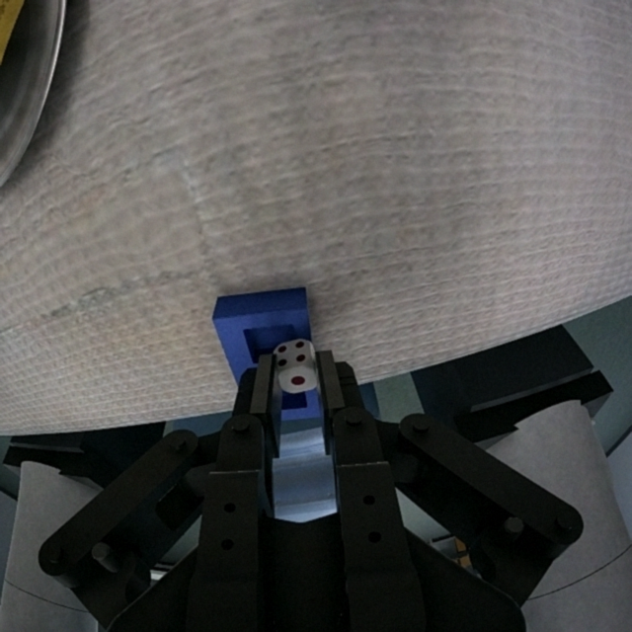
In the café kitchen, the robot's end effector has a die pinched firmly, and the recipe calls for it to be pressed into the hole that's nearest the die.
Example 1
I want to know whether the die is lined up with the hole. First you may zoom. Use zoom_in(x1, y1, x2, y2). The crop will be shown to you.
zoom_in(220, 240, 390, 410)
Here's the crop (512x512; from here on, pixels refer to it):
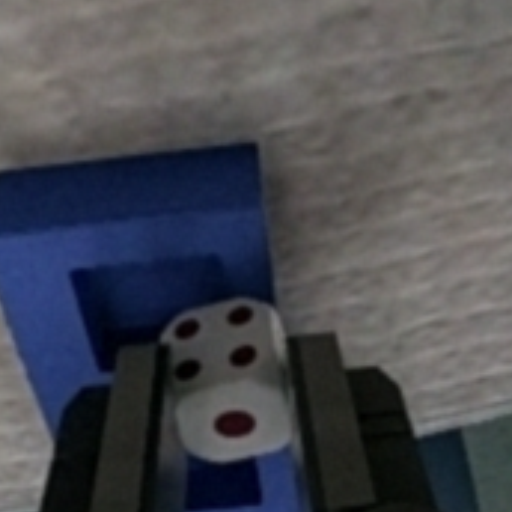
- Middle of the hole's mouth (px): [156, 317]
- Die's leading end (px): [229, 340]
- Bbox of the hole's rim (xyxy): [66, 252, 238, 374]
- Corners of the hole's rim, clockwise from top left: [66, 269], [220, 252], [238, 360], [99, 374]
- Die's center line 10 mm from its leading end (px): [232, 391]
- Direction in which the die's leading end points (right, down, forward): [-0.09, -0.62, 0.78]
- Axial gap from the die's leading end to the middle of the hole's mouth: 2.8 mm
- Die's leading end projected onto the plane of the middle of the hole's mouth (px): [228, 326]
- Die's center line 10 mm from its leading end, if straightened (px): [231, 391]
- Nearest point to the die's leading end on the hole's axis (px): [155, 330]
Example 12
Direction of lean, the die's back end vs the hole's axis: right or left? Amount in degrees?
1° right
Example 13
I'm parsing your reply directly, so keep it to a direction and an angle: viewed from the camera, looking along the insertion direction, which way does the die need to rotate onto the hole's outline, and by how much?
clockwise 10°
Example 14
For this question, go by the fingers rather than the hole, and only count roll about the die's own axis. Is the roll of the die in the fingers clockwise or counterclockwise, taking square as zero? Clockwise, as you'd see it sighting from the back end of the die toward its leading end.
Counterclockwise
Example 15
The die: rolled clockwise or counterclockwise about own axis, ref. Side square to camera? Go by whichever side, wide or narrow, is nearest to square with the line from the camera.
Counterclockwise
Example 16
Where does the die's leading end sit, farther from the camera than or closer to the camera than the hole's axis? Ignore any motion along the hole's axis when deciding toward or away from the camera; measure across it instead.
Farther
